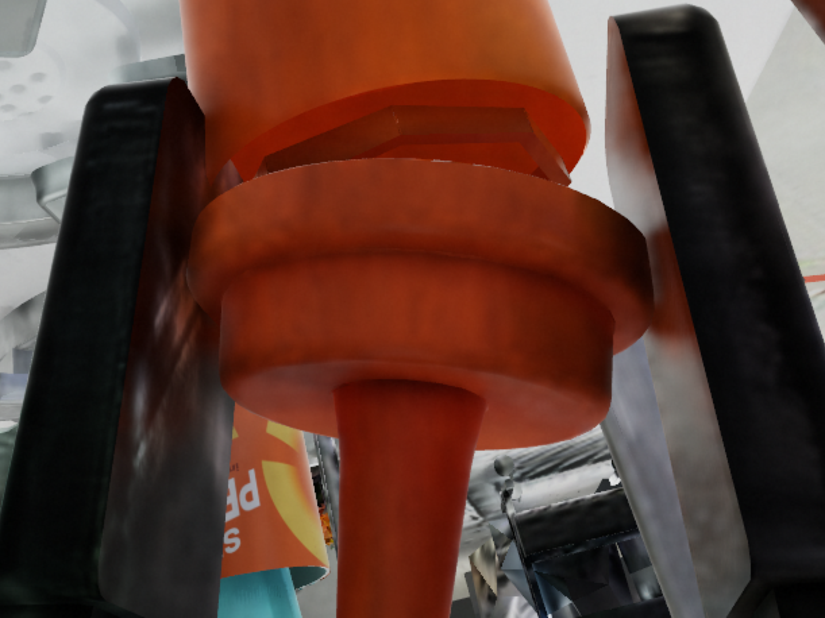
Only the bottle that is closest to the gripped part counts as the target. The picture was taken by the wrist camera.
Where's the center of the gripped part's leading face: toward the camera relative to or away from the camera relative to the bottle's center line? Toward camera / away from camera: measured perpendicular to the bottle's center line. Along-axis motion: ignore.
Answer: Toward
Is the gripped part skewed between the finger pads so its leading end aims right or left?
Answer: Right
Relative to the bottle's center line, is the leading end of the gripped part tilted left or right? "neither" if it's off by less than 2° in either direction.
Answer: Right
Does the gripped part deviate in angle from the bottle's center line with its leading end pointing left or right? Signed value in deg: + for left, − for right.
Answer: -16
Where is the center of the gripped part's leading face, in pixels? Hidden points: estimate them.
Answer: [414, 254]
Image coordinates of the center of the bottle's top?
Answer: [405, 223]
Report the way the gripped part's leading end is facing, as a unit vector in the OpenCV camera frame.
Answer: [0.07, -0.84, 0.53]
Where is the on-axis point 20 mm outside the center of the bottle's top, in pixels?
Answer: [474, 455]
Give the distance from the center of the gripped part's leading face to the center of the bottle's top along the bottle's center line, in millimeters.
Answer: 5.7
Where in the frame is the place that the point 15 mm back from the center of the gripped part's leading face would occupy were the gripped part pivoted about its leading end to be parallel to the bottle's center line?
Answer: [471, 447]
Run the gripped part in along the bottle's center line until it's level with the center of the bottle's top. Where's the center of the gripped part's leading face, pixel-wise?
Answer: [396, 193]
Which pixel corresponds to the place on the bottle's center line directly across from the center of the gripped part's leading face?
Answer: [423, 282]
